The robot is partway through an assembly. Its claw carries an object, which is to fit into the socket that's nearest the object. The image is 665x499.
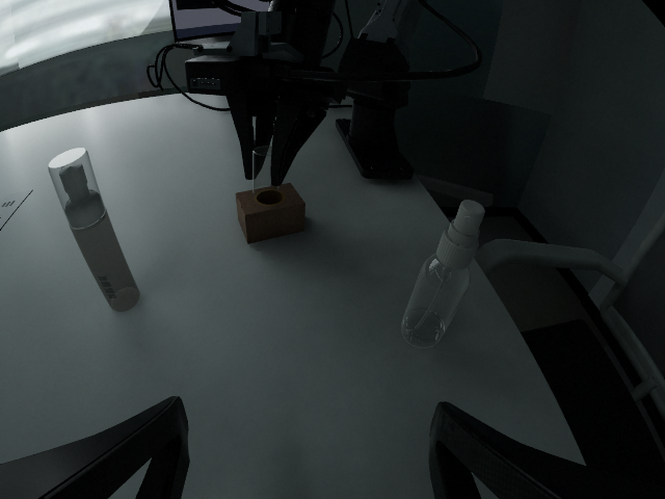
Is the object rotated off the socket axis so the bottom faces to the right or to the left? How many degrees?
Left, 2 deg
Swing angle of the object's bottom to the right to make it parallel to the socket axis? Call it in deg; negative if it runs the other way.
2
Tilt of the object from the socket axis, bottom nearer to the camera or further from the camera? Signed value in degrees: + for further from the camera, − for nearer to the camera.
-3
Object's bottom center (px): [265, 191]
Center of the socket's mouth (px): [269, 197]
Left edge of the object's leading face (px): [252, 191]
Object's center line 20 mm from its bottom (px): [265, 171]
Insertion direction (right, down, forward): [-0.08, 0.75, 0.65]
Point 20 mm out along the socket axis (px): [269, 178]
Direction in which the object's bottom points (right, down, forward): [-0.10, 0.79, 0.61]
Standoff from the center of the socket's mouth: 4.5 mm
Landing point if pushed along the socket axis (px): [265, 195]
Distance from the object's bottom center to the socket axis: 5.2 mm
